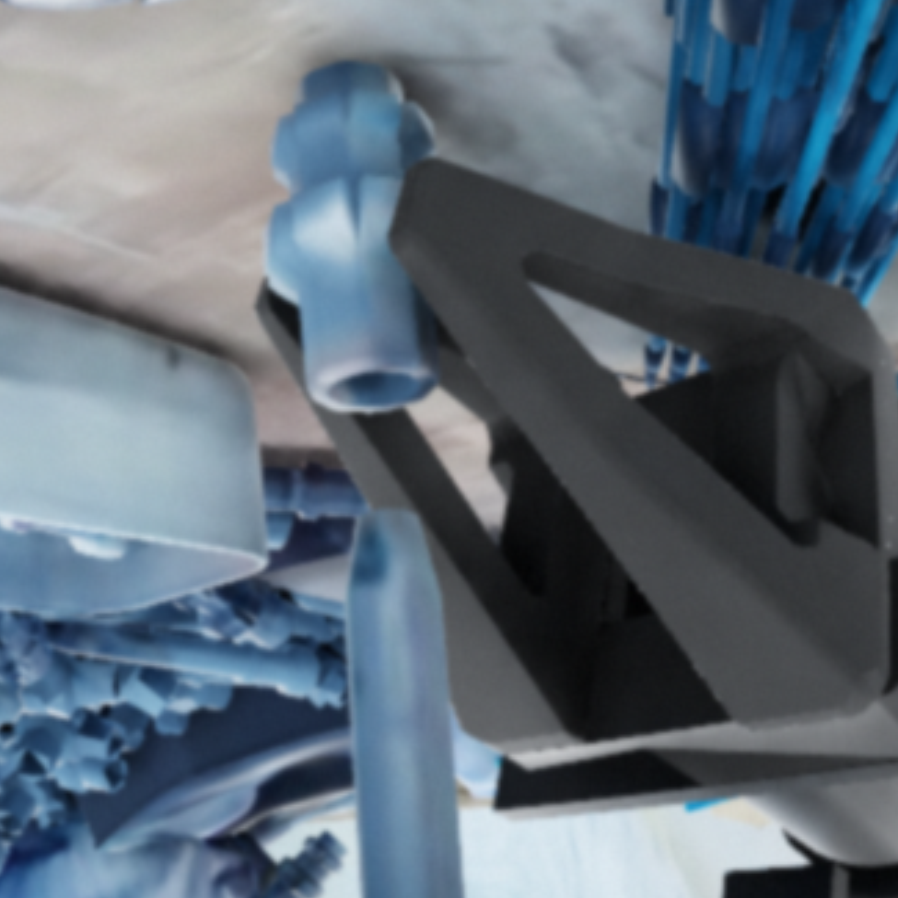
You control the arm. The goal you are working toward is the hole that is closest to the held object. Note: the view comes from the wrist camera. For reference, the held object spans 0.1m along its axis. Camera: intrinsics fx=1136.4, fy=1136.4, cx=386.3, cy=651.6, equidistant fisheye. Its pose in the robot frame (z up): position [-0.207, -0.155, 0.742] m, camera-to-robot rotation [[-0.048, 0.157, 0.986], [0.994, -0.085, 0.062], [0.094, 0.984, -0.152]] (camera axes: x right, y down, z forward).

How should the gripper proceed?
Tilt the held object's back end 4° away from the camera, pivoting on its leading end. Then push it straight in.
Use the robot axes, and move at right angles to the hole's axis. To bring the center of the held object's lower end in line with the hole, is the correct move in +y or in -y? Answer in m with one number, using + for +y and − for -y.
+0.0001
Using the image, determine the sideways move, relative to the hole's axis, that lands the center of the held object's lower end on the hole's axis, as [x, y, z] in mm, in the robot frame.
[0.5, 0.1, 0.0]
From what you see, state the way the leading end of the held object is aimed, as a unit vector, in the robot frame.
[0.06, 0.03, -1.00]
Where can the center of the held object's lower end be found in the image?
[386, 519]
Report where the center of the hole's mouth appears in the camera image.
[374, 389]
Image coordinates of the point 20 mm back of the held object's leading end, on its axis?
[399, 700]
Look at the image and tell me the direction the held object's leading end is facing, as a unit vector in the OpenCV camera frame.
[-0.07, -0.97, 0.21]
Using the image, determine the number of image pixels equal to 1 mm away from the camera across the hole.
3.3
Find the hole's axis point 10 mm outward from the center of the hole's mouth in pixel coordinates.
[382, 472]
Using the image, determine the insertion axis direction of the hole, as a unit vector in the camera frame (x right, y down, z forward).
[-0.09, -0.98, 0.15]
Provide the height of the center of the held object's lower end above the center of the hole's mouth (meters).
0.0155
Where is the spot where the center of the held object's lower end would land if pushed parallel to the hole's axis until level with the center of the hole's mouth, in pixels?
[373, 387]
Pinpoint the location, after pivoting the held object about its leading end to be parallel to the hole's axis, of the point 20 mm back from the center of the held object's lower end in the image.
[404, 701]
